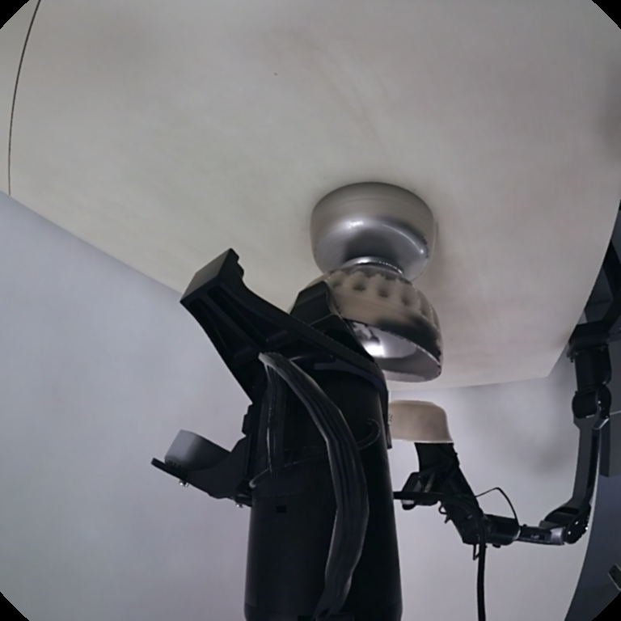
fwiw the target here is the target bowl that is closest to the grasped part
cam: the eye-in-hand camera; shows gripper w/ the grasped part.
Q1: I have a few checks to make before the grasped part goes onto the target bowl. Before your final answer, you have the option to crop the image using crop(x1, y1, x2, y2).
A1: crop(310, 190, 480, 360)
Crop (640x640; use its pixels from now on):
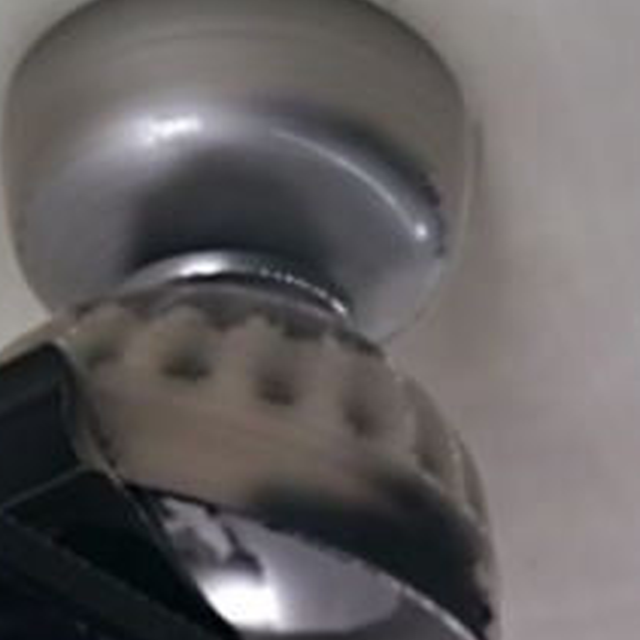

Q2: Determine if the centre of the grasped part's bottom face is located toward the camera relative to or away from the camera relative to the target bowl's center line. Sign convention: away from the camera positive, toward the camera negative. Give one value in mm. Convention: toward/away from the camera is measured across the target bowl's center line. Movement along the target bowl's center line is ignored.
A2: -17.3

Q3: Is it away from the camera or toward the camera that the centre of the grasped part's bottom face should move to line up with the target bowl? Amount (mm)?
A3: 17.3 mm away

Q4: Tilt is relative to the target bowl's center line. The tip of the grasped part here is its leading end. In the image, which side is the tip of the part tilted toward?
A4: Right
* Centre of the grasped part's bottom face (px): (261,365)
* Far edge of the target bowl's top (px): (232,399)
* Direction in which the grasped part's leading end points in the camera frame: [0.35, -0.87, 0.36]
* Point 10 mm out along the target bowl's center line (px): (231,374)
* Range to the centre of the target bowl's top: 28.9 cm
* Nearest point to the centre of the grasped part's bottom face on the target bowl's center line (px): (230,398)
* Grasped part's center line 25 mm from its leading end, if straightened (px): (259,460)
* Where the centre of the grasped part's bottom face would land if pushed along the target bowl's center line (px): (262,306)
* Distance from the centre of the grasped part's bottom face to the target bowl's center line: 19.0 mm
